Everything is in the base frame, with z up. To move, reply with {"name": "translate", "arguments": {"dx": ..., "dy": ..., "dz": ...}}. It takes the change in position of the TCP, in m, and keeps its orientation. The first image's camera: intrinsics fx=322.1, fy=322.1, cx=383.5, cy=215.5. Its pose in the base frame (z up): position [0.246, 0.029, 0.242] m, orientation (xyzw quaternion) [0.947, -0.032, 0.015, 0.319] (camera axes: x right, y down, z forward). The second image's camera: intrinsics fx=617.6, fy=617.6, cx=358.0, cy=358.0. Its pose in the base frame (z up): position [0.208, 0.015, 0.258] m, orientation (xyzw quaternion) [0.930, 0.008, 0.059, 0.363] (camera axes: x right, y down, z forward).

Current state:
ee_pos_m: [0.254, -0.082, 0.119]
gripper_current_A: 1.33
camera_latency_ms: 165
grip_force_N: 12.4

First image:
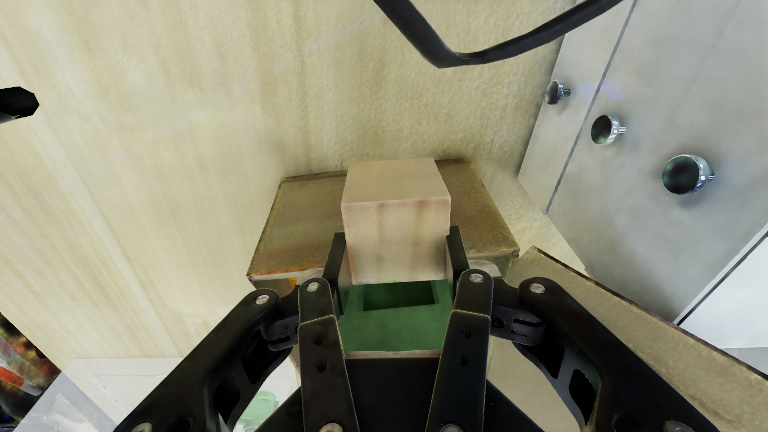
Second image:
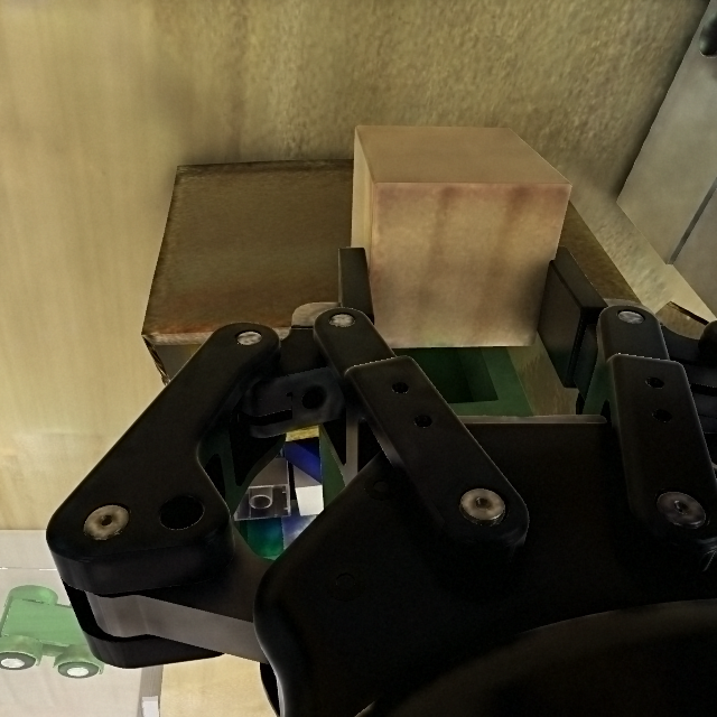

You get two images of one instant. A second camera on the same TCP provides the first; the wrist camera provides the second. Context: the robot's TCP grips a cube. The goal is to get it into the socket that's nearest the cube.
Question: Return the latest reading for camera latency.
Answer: 165 ms
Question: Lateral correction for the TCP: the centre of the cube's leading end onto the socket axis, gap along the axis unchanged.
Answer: {"name": "translate", "arguments": {"dx": -0.003, "dy": 0.000, "dz": -0.012}}
